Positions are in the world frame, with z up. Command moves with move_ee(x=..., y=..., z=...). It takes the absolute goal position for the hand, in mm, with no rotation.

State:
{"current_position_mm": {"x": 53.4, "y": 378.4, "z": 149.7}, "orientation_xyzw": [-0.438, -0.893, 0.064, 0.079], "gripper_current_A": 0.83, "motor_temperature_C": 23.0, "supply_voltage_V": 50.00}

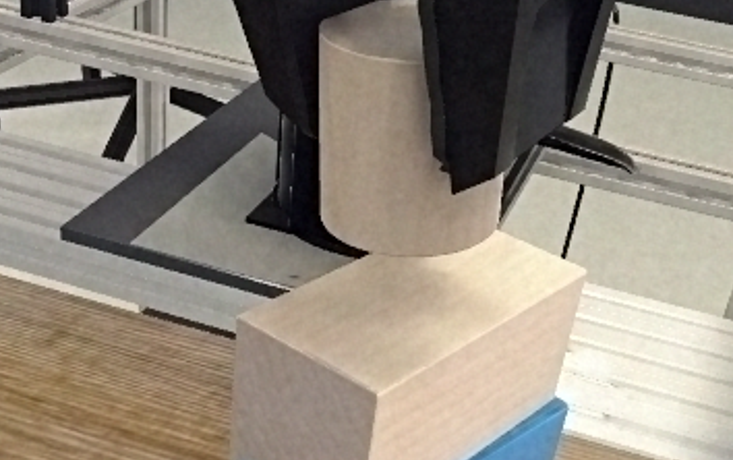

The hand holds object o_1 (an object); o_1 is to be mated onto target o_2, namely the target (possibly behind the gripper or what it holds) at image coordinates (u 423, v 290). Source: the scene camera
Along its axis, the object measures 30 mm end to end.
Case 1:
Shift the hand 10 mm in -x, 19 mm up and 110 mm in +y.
move_ee(x=43.4, y=488.4, z=168.7)
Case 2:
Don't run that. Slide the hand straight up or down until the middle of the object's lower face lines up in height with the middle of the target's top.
move_ee(x=53.4, y=378.4, z=134.9)
